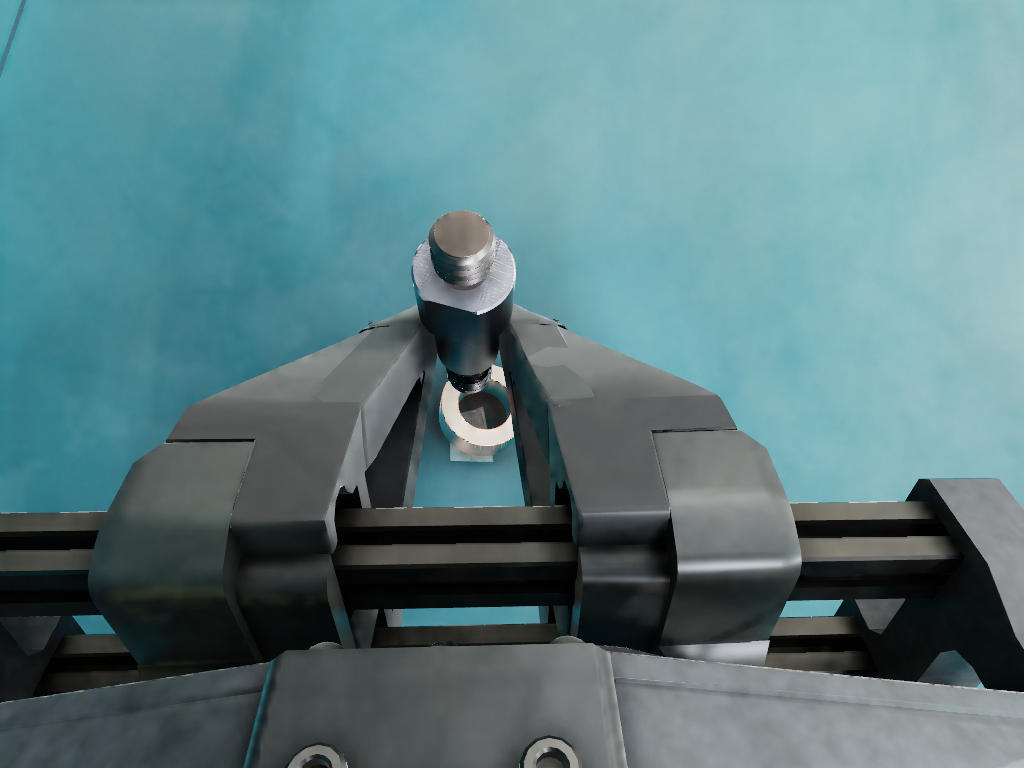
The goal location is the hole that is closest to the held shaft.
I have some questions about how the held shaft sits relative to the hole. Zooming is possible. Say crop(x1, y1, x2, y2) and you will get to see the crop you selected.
crop(360, 280, 570, 490)
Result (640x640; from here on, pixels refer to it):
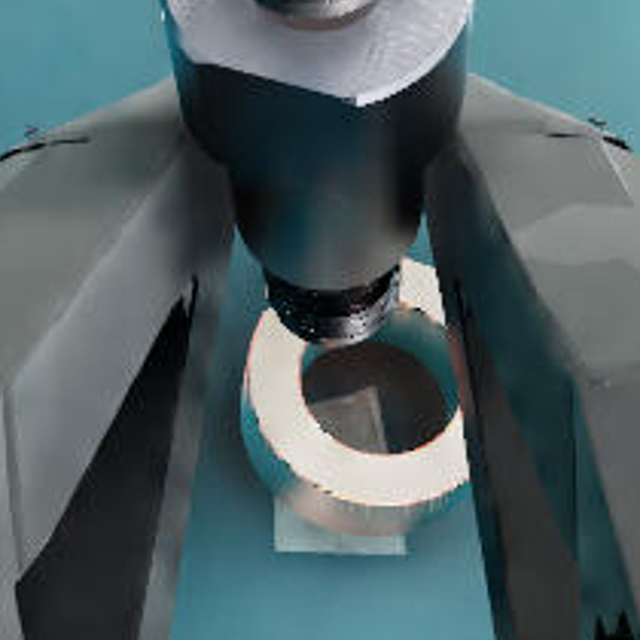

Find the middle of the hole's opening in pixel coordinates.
[382, 376]

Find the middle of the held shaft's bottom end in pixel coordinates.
[334, 291]

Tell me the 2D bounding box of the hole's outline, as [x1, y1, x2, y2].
[299, 300, 463, 454]

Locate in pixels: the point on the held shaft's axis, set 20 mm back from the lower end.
[329, 198]

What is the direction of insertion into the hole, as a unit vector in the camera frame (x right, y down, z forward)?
[-0.16, 0.39, 0.91]

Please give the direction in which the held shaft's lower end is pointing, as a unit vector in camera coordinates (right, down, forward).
[-0.04, 0.35, 0.93]

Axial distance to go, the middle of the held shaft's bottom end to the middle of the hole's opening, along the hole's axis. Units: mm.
11 mm

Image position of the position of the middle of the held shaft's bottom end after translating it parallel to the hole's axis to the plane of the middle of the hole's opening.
[322, 339]

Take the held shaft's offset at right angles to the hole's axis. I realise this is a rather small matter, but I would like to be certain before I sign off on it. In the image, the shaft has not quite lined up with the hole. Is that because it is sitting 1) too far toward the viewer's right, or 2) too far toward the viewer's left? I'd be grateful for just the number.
2

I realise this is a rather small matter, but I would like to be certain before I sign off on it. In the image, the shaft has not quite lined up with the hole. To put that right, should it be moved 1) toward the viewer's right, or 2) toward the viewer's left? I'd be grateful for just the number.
1

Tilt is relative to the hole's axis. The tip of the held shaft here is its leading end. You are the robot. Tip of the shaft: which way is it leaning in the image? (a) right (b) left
a

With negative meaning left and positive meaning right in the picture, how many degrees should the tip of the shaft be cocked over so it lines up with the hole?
-6°

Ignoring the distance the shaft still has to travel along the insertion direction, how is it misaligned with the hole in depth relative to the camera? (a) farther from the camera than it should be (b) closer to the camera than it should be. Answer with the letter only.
a

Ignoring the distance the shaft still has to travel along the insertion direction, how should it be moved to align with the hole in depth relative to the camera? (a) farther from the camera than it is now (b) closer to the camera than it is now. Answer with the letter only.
b

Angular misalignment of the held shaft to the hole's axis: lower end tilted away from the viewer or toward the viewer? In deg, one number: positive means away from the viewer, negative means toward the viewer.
+4

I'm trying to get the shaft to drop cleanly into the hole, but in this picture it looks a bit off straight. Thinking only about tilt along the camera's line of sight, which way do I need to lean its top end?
Away from the camera
